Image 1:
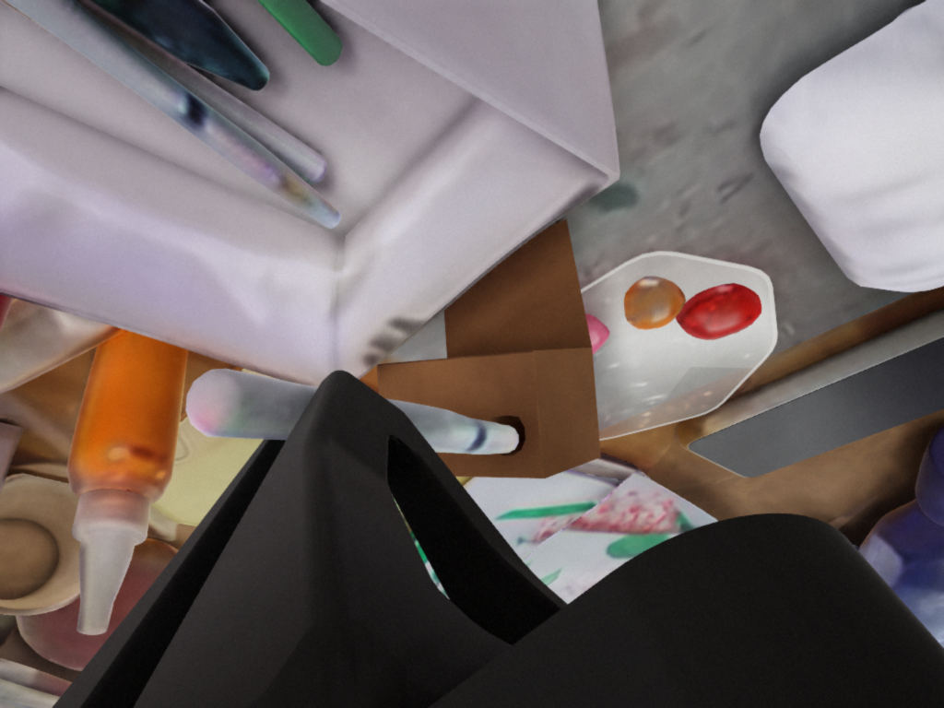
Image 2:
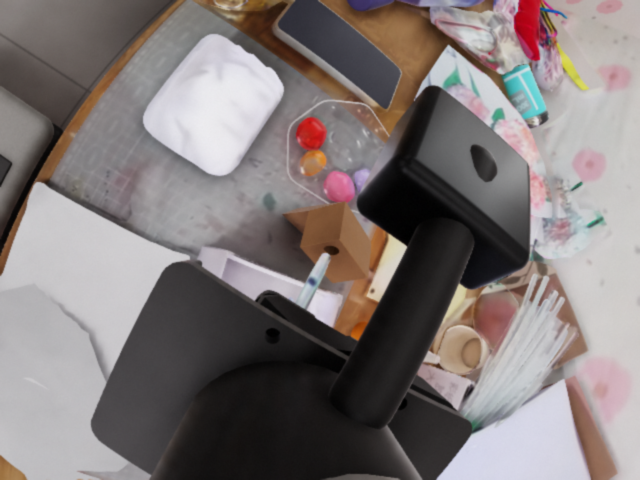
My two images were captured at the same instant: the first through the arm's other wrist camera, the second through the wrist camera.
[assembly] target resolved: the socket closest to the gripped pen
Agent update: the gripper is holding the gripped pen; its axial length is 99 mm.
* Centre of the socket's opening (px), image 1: (506, 433)
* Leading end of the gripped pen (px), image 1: (508, 439)
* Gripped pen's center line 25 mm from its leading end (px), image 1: (465, 434)
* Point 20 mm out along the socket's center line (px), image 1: (461, 444)
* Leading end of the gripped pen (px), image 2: (327, 255)
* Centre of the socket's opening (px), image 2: (331, 250)
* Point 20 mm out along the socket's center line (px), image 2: (326, 274)
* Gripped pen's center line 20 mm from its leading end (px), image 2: (315, 277)
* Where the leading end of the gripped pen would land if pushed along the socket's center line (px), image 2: (328, 246)
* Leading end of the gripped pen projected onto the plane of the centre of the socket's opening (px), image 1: (523, 435)
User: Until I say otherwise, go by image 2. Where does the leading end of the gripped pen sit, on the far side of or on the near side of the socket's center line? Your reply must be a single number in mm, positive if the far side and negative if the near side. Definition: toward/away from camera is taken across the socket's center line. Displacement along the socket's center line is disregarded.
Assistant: -4
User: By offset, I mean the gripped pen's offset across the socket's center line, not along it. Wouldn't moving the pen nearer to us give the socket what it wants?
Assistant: No
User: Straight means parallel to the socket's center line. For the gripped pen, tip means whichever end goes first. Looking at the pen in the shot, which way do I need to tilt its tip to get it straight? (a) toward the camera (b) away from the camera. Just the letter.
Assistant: a
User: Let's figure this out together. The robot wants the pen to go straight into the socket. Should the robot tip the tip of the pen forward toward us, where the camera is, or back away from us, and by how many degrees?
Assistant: Forward toward us, 3 degrees.
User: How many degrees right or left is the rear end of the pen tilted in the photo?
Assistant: 13° left.
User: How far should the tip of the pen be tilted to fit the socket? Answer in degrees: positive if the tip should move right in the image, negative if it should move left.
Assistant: -13°
